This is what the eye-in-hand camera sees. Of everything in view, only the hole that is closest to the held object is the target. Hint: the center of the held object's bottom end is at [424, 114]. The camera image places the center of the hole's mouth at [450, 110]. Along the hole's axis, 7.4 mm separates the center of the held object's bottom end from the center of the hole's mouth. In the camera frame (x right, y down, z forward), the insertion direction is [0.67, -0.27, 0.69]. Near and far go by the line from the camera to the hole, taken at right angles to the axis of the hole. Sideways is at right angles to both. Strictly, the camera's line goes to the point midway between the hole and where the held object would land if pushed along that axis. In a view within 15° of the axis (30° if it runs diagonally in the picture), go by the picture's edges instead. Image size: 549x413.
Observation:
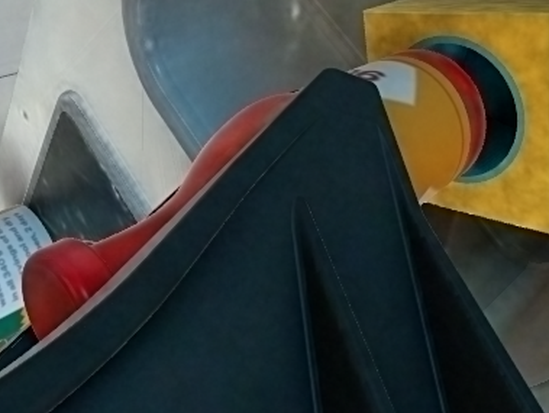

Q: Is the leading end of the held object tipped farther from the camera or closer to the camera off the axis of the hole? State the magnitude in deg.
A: 5° farther
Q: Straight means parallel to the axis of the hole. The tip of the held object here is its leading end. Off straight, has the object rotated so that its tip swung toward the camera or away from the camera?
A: Away from the camera
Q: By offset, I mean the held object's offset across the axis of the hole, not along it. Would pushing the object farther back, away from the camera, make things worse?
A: Yes
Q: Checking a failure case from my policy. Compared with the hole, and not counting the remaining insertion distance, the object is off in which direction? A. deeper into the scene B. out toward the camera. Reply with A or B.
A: A
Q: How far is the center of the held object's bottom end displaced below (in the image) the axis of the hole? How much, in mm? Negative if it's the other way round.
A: -2
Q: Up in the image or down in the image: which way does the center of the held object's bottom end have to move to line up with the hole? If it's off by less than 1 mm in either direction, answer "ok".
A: Down
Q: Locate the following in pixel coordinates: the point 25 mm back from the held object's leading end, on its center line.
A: [370, 144]
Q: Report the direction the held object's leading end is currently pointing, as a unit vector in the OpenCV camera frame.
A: [0.62, -0.23, 0.75]
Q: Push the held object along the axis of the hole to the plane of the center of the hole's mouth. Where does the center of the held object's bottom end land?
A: [439, 106]
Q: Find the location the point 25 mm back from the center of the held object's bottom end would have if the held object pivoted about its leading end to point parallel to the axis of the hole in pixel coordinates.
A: [364, 147]
